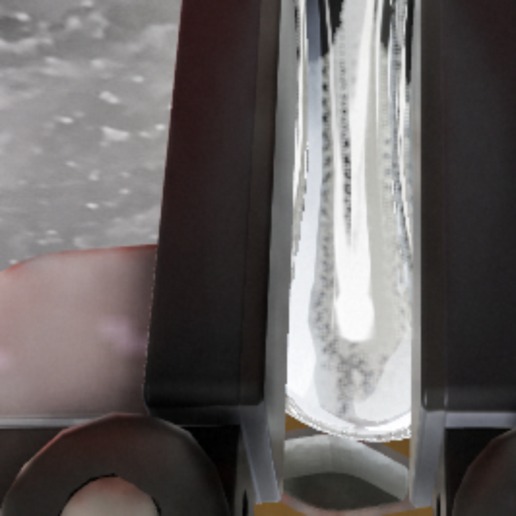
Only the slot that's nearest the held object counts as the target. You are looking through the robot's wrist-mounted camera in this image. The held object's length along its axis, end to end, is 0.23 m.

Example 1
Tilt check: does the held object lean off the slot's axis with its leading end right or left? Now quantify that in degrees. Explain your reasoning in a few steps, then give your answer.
Leading end at x=354, y=425
50 mm back along its center line: x=349, y=220
If it were straight, that would be at x=334, y=224
The difference has a component of 15.6 px right
At about 10.65 px/mm, that's 15.6 / 10.65 = 1.5 mm
Its rear end leans asin(1.5 / 50) = 2° that way, so its leading end points left
Answer: Left, 2°
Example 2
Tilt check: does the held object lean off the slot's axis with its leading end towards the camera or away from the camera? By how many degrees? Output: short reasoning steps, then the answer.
Leading end at x=354, y=425
50 mm back along its center line: x=349, y=220
If it were straight, that would be at x=334, y=224
The difference has a component of 1.4 px away from the camera
At about 9.85 px/mm, that's 1.4 / 9.85 = 0.1 mm
Its rear end leans asin(0.1 / 50) = 0° that way
Answer: 0°
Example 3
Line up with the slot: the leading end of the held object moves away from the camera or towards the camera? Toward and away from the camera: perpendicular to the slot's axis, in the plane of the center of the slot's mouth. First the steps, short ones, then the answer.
Leading end at x=354, y=425, slot at x=332, y=472
Gap along the axis ≈ 29.2 mm
Pushed straight in, it lands at x=363, y=507
Its miss has a component of 40.2 px towards the camera
Scale that way ≈ 7.85 px/mm
Offset = 40.2 / 7.85 = 5.1 mm
Answer: Away
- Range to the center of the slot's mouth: 21.6 cm
